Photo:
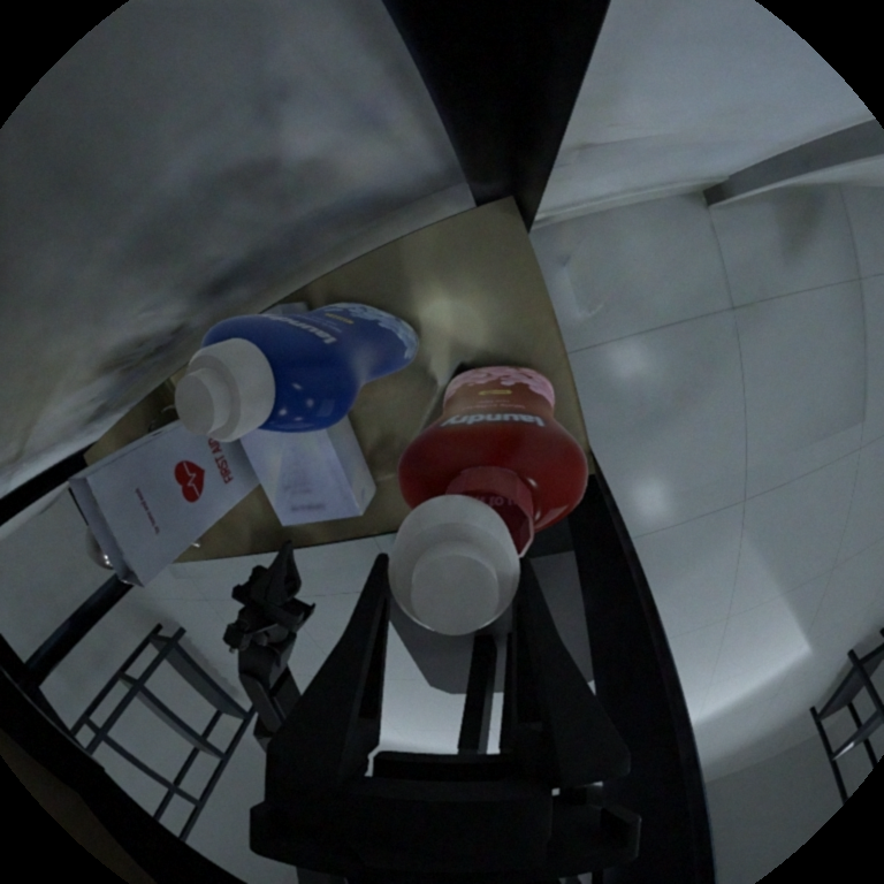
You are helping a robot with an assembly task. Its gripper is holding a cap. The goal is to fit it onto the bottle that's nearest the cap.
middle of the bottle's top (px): (484, 531)
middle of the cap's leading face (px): (453, 555)
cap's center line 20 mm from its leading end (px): (453, 578)
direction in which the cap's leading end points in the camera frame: [0.02, -0.08, 1.00]
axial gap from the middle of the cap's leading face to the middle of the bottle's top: 1.6 cm
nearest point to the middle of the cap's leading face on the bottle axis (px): (481, 557)
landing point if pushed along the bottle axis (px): (459, 530)
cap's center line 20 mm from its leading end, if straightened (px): (444, 592)
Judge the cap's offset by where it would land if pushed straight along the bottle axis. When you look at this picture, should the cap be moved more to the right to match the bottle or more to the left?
right
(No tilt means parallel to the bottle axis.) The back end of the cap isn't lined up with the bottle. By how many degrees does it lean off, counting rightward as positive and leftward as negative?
+6°
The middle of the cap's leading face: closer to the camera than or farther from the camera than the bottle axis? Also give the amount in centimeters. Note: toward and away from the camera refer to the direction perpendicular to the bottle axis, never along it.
0.2 cm farther
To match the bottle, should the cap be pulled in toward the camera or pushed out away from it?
Pulled in
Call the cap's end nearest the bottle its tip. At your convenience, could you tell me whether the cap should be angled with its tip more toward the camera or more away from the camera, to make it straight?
Toward
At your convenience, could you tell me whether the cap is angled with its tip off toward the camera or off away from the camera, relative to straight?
Away
